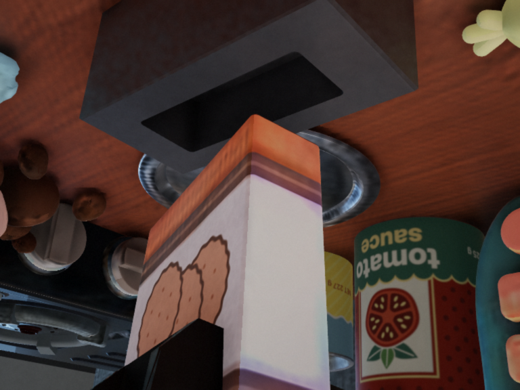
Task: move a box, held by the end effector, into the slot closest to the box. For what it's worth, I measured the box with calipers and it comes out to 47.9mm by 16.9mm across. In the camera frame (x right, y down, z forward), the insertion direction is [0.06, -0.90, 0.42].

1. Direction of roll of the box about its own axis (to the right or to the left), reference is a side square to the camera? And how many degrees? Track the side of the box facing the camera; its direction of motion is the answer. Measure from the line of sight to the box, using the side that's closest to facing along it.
right, 28°
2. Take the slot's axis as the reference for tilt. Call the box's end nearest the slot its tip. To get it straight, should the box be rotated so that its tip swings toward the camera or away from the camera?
Toward the camera
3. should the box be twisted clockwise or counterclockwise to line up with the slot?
clockwise
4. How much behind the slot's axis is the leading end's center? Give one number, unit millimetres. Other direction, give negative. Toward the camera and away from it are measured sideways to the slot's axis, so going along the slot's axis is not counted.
2
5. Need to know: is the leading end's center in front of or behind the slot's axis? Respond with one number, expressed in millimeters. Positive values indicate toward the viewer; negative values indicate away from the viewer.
-2
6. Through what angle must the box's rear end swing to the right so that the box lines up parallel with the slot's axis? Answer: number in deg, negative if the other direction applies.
0
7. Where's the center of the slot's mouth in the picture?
[236, 109]
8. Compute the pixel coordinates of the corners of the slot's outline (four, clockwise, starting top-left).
[138, 122], [296, 49], [345, 93], [191, 153]
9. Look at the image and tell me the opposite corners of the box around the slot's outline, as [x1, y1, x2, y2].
[138, 49, 345, 153]
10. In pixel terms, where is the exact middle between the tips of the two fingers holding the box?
[225, 384]
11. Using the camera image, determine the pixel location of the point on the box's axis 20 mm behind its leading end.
[221, 262]
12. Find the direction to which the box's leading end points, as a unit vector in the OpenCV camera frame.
[0.03, -0.76, 0.65]
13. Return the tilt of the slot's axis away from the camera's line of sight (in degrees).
57°
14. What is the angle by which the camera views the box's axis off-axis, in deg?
49°
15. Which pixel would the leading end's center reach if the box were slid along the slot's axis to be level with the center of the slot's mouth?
[234, 113]
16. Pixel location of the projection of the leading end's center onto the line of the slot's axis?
[229, 186]
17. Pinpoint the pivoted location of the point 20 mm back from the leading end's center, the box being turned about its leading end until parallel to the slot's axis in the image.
[219, 273]
